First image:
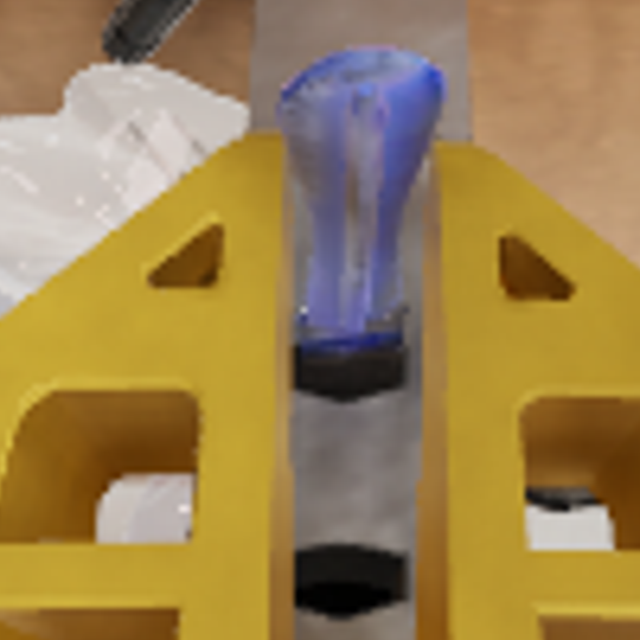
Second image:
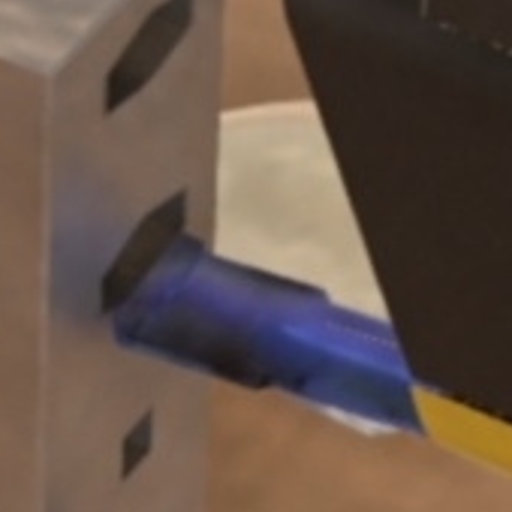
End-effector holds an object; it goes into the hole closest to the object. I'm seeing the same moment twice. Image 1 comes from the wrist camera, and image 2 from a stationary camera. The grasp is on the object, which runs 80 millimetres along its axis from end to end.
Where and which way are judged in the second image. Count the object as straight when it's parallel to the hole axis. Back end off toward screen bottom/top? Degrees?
Toward screen top, 2°
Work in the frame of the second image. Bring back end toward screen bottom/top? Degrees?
Toward screen bottom, 2°
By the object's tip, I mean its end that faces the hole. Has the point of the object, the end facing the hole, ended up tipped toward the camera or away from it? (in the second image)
Away from it
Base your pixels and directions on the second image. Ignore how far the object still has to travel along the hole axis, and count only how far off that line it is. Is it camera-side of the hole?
No.
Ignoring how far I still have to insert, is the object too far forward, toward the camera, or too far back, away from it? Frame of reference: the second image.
It's too far back.
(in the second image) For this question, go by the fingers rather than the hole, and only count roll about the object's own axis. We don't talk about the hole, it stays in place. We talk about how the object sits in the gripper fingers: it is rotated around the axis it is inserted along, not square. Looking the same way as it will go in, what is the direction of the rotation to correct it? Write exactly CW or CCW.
CW
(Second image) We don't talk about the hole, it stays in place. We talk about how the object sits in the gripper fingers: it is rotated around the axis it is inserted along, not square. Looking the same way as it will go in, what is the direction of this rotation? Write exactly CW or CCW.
CCW
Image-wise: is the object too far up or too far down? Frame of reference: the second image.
Too far down
